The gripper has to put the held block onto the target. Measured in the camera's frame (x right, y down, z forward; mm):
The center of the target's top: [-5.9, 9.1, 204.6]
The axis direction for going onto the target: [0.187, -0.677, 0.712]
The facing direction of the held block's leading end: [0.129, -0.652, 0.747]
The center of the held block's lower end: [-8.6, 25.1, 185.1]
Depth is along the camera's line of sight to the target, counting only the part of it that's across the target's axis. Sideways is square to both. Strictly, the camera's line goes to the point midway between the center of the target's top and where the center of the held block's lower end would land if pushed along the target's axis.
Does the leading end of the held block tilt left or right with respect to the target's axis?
Left
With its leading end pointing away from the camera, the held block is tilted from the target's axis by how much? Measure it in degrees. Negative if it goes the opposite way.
3
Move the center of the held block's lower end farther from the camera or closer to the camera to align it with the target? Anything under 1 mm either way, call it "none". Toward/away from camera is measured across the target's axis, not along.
Farther
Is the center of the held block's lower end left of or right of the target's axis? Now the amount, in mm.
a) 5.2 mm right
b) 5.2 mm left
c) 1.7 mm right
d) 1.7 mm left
c
